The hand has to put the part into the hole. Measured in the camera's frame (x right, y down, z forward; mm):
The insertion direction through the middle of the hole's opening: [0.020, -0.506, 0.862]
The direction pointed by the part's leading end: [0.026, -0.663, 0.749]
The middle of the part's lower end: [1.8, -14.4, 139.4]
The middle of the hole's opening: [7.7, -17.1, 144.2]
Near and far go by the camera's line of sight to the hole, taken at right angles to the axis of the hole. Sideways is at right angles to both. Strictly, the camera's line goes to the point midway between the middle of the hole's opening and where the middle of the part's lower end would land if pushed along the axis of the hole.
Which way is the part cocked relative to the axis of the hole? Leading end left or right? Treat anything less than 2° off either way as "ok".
ok
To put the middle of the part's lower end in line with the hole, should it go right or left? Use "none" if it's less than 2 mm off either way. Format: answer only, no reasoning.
right
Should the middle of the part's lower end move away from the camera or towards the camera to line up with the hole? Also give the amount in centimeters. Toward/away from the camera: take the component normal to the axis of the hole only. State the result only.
0.0 cm
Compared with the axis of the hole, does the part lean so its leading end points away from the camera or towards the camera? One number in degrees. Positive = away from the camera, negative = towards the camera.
-11
